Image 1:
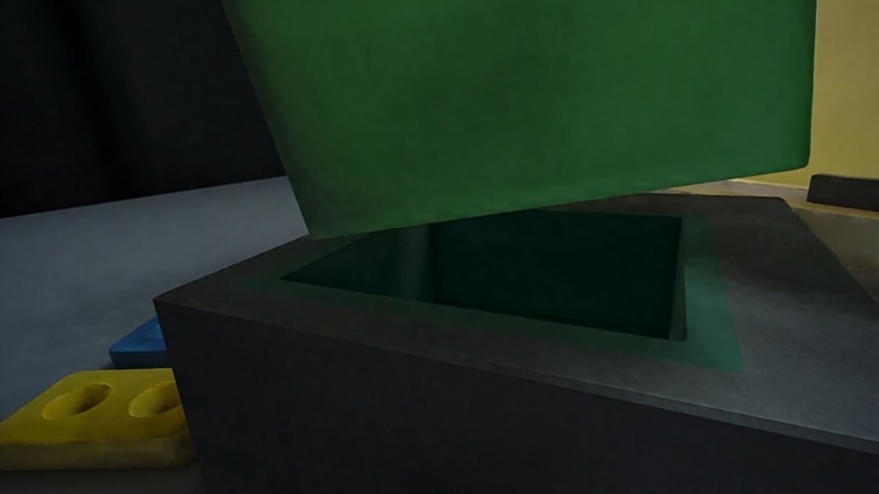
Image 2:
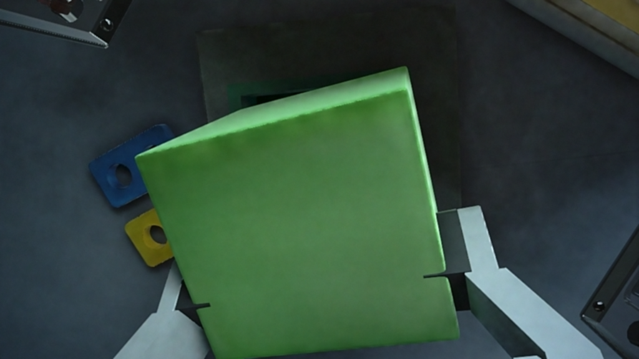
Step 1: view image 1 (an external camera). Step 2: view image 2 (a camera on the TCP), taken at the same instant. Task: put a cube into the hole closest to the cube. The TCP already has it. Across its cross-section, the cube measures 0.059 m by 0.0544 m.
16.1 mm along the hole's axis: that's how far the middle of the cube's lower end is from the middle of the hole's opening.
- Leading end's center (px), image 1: (534,158)
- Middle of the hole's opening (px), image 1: (503,244)
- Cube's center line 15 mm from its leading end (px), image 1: (518,67)
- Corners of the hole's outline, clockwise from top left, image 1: (276,279), (429,204), (681,216), (687,343)
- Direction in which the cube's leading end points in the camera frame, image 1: [0.24, 0.90, 0.35]
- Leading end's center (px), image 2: (338,165)
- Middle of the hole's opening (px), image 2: (324,160)
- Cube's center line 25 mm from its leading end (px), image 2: (325,190)
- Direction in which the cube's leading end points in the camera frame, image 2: [0.19, -0.32, 0.93]
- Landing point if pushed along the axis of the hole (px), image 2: (339,159)
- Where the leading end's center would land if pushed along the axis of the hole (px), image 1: (534,246)
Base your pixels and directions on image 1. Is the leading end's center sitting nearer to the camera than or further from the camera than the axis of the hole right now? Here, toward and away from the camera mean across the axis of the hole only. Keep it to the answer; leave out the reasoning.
Nearer
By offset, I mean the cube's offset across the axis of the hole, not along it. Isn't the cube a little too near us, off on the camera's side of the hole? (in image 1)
Yes
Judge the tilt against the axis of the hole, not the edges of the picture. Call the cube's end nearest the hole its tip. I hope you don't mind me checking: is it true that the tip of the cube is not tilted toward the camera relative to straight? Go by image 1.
Yes
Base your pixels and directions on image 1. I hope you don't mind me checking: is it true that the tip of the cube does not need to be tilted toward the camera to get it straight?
No
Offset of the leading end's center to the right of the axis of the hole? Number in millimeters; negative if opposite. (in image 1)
5.6
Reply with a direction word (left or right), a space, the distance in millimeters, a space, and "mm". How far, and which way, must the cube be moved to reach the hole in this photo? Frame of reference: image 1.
left 5.6 mm
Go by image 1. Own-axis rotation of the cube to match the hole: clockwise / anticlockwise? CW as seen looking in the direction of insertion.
Clockwise
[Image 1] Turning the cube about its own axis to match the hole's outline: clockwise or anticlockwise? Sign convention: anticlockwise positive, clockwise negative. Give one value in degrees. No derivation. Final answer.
-9
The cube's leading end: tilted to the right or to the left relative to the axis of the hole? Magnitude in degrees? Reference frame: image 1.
10 degrees right
